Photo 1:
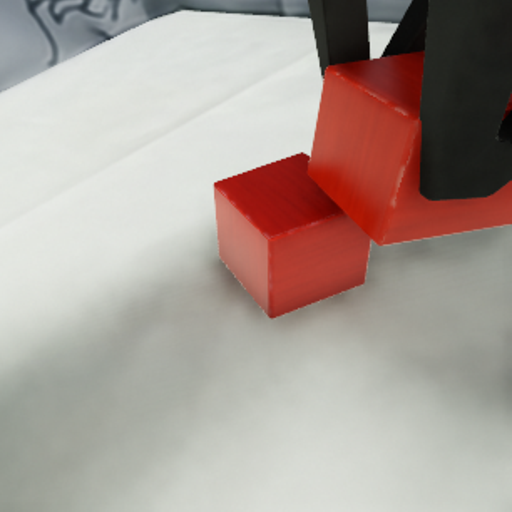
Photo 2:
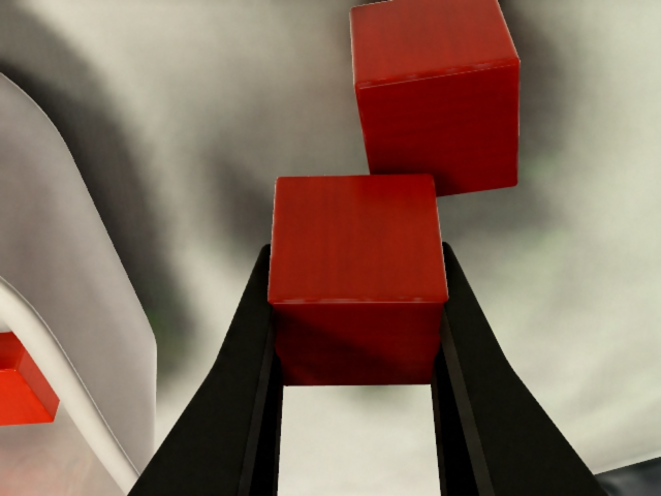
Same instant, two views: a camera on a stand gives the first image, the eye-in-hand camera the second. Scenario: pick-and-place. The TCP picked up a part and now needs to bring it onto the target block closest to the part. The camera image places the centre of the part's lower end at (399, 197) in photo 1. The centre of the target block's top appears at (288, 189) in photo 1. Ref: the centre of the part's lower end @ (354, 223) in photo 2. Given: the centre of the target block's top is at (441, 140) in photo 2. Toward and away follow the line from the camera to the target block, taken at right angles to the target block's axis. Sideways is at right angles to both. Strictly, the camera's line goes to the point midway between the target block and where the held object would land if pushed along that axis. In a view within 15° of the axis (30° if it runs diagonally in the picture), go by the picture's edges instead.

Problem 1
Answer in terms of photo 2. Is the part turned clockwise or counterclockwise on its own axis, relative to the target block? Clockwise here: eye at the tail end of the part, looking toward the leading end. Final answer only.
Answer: Clockwise
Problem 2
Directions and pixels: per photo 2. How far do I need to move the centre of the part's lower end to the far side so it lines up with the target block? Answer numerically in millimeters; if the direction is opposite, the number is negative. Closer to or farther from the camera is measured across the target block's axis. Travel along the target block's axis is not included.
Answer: -17
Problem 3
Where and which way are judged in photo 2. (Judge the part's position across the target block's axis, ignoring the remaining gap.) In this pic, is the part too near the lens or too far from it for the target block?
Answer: Too far
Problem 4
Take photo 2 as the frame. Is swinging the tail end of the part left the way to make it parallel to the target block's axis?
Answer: No
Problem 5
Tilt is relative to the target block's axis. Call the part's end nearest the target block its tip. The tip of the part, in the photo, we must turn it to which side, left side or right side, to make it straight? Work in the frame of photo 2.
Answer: left
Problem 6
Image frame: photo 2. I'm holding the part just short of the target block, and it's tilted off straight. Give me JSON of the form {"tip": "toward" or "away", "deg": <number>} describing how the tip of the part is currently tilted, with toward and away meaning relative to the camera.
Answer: {"tip": "toward", "deg": 6}
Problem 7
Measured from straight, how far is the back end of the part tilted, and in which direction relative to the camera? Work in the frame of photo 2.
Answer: 6°, away from the camera
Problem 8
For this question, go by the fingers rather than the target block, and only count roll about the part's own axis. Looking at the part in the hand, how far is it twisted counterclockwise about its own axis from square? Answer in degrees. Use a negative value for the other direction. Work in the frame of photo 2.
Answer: 0
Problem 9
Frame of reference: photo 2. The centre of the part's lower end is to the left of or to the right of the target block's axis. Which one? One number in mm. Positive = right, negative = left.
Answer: -20
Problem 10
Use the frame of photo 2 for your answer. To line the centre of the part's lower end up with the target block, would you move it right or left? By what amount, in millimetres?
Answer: Right, 20 mm
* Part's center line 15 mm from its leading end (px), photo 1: (416, 144)
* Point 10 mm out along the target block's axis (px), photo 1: (289, 159)
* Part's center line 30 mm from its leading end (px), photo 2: (357, 343)
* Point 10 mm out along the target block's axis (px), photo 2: (448, 172)
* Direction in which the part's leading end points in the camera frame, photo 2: [0.00, -0.78, 0.63]
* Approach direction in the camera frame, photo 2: [-0.01, -0.71, 0.70]
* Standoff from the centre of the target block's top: 3 mm
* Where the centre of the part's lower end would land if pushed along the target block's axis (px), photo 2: (353, 213)
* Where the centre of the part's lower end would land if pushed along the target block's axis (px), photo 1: (397, 208)
